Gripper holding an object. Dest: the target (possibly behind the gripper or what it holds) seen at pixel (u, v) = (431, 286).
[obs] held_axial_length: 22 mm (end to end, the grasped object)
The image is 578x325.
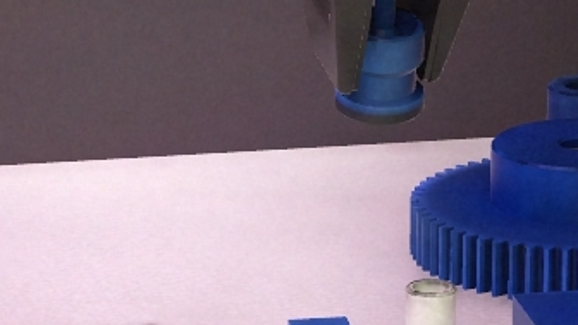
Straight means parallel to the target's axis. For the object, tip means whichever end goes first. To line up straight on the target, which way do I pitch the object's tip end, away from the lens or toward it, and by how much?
Toward the lens, 11°
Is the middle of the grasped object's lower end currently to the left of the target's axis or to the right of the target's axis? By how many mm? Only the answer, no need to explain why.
8.5 mm left
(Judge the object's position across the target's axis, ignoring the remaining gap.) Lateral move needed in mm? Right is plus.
8.5 mm
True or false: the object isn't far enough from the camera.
True
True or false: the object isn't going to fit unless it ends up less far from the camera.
False
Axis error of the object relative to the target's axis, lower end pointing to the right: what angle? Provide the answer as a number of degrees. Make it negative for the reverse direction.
-3
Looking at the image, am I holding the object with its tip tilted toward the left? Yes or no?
Yes
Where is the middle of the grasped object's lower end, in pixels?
[379, 106]
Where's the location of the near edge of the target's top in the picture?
[431, 294]
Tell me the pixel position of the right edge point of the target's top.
[457, 286]
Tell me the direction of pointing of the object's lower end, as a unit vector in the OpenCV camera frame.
[-0.02, 0.87, 0.50]
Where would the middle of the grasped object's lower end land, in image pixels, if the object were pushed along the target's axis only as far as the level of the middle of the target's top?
[378, 290]
